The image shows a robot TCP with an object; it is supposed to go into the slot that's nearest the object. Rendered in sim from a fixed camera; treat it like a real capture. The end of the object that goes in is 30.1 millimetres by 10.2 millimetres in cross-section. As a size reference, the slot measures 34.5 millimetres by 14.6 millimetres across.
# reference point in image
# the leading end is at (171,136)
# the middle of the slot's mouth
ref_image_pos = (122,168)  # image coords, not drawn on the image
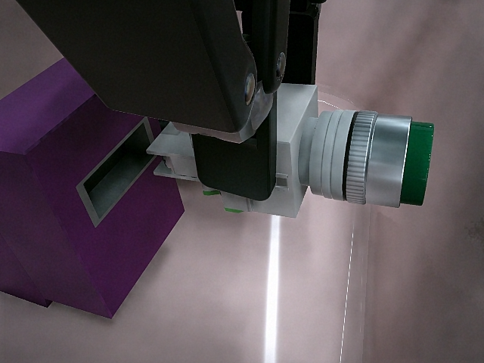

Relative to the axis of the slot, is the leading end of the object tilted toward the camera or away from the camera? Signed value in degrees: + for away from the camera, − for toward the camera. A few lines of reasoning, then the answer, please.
Leading end at (171,136)
50 mm back along its center line: (314,152)
If it were straight, that would be at (313,152)
The difference has a component of 0.6 px away from the camera
At about 0.75 px/mm, that's 0.6 / 0.75 = 0.8 mm
Its rear end leans asin(0.8 / 50) = 1° that way, so its leading end points toward the camera
Answer: -1

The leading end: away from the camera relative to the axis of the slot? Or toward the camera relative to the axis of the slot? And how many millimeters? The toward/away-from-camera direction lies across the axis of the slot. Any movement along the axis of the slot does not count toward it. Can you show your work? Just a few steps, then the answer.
Leading end at (171,136), slot at (122,168)
Gap along the axis ≈ 11.4 mm
Pushed straight in, it lands at (143,133)
Its miss has a component of 16.4 px away from the camera
Scale that way ≈ 1.74 px/mm
Offset = 16.4 / 1.74 = 9.4 mm
Answer: away, 9.4 mm

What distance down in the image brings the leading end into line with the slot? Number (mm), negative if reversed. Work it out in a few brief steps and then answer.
Leading end at (171,136), slot at (122,168)
Gap along the axis ≈ 11.4 mm
Pushed straight in, it lands at (143,133)
Its miss has a component of 37.6 px up in the image
Scale that way ≈ 2.91 px/mm
Offset = 37.6 / 2.91 = 12.9 mm
Answer: 12.9

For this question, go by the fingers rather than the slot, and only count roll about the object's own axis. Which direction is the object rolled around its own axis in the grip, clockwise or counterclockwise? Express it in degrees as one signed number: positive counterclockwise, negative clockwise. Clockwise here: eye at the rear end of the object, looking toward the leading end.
-3
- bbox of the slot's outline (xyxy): [82, 122, 154, 219]
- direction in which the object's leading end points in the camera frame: [-0.93, -0.13, 0.35]
